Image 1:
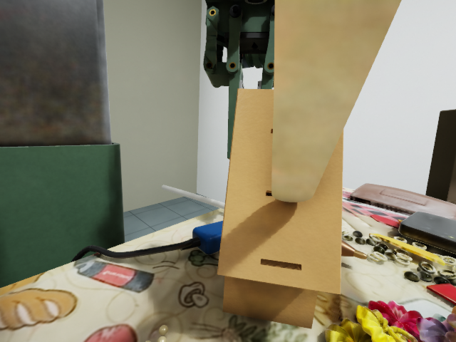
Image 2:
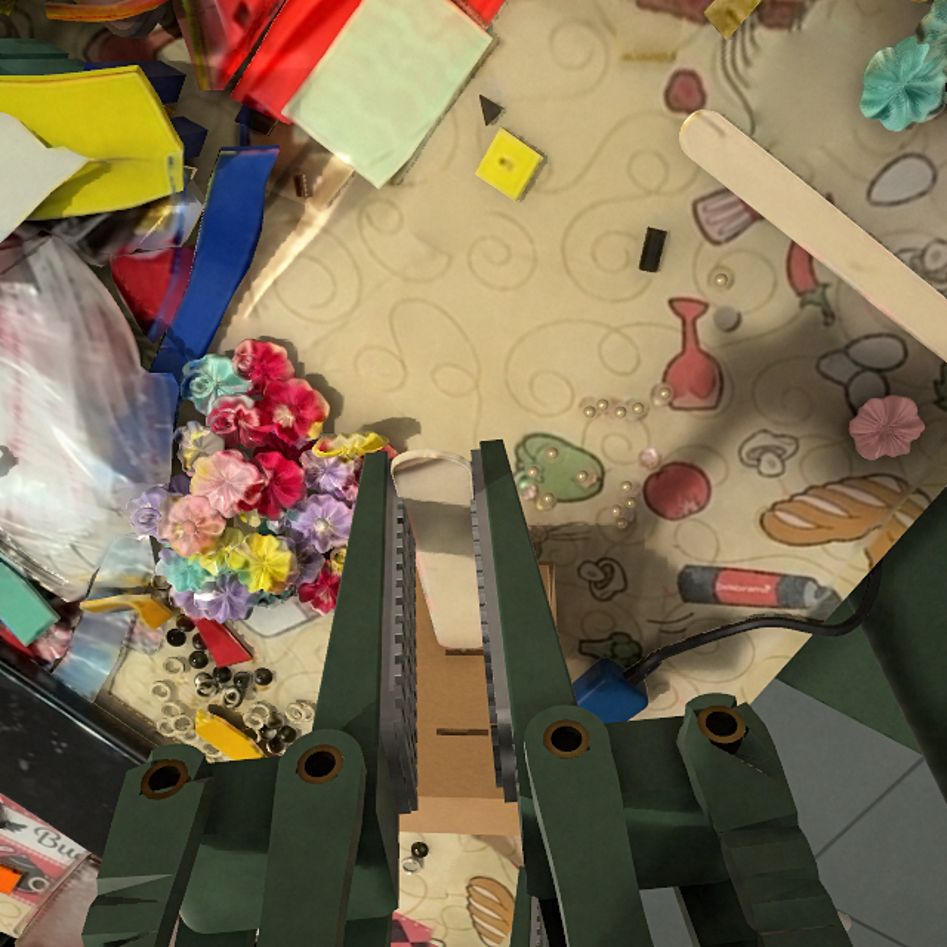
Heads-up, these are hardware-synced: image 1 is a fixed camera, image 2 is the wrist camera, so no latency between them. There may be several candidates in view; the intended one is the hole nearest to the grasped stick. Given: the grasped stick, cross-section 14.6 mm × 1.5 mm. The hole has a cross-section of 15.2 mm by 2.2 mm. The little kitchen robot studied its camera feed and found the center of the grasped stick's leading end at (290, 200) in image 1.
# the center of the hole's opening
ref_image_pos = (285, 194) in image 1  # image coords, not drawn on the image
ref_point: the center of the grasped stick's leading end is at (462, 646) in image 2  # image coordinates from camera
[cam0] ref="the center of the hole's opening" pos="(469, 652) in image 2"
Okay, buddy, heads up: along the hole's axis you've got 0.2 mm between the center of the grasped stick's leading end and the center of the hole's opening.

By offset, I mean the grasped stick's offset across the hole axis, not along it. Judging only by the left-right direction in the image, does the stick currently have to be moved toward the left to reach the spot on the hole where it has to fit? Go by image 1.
Yes
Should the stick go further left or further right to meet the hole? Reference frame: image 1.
left
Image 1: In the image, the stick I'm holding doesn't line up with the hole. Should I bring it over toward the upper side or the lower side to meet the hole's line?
upper
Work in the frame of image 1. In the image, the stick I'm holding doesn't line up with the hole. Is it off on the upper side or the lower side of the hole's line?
lower
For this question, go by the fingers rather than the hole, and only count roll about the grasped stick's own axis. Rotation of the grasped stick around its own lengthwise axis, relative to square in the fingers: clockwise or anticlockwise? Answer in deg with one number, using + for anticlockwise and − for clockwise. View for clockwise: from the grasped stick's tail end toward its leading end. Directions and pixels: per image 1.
-6
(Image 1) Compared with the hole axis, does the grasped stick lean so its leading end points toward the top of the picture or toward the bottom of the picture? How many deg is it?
19° down
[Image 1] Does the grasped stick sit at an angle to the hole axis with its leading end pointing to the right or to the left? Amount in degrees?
3° right
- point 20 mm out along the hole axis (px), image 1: (293, 190)
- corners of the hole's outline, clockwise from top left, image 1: (266, 190), (305, 194), (304, 199), (265, 195)
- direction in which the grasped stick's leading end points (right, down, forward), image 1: [0.18, 0.49, 0.86]
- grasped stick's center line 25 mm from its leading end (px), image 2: (459, 625)
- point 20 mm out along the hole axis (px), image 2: (462, 615)
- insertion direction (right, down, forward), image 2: [0.10, 0.68, 0.72]
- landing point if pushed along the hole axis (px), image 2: (463, 646)
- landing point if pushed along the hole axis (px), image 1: (290, 200)
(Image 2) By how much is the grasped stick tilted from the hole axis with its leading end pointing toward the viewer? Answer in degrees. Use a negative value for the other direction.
-19
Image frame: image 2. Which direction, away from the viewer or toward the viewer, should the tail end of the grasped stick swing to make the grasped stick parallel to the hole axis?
away
